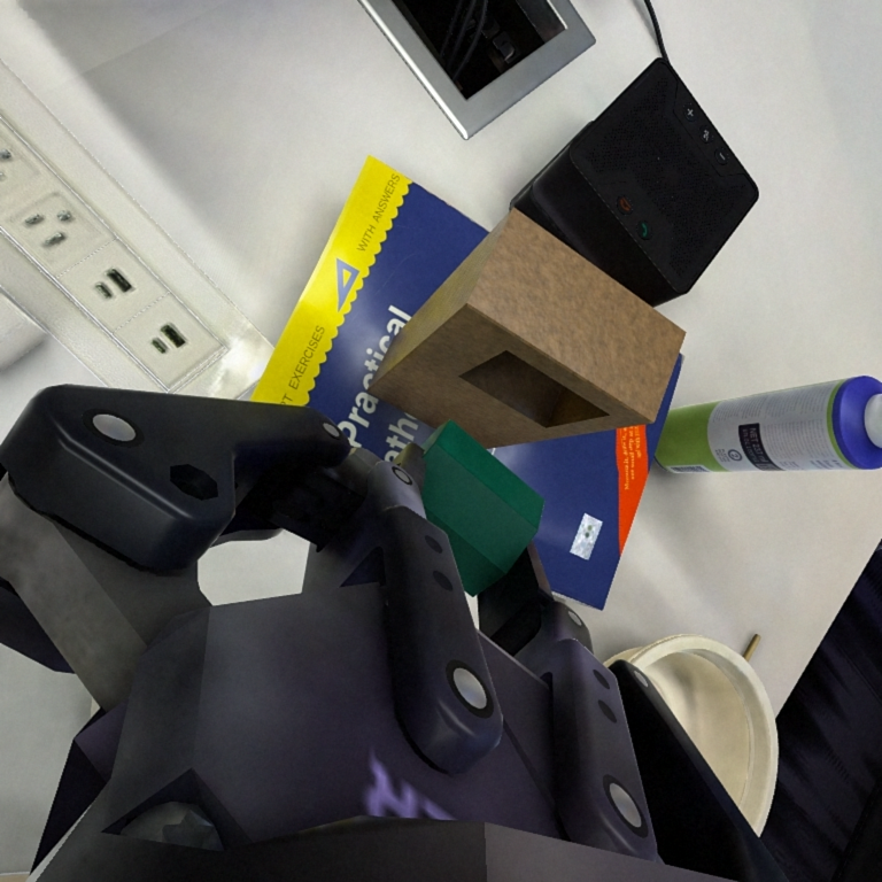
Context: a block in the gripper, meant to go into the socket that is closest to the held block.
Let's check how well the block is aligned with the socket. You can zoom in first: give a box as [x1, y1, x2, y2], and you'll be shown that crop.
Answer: [350, 230, 670, 550]
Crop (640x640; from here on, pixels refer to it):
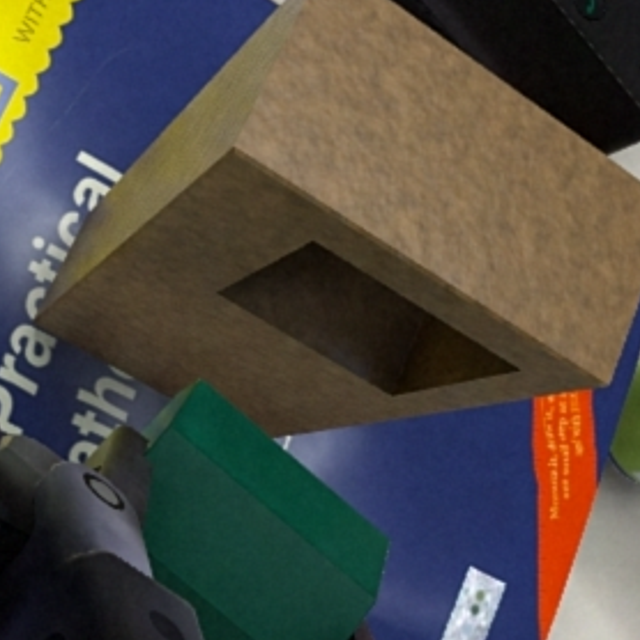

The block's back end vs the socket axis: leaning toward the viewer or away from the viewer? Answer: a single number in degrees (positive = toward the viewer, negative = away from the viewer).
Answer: +0.4

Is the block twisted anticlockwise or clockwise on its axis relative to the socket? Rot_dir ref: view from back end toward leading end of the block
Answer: anticlockwise

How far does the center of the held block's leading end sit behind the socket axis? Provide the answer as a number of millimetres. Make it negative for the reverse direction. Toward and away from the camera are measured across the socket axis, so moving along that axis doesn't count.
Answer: -6

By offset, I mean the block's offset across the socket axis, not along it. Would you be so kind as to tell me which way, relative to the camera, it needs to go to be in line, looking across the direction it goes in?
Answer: Away from the camera

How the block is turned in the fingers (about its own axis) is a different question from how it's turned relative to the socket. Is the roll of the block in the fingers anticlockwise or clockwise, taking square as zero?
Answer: anticlockwise

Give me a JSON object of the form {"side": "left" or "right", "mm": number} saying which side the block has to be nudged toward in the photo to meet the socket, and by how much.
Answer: {"side": "right", "mm": 3}

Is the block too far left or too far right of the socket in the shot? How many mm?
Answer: Left, 3 mm

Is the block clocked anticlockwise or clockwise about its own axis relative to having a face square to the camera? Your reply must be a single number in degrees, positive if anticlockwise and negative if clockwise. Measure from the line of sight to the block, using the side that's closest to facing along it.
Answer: -11.2

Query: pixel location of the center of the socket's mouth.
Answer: [357, 328]

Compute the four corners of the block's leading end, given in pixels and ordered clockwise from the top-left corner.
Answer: [179, 391], [202, 376], [395, 541], [352, 538]

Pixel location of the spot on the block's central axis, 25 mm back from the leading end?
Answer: [187, 583]

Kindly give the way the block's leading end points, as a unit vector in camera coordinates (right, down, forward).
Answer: [0.62, -0.76, 0.20]

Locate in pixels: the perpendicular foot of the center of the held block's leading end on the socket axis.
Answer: [294, 477]

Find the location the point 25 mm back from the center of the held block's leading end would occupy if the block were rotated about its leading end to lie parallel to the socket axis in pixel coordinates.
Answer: [221, 603]

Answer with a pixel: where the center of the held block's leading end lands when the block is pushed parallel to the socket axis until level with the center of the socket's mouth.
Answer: [349, 309]
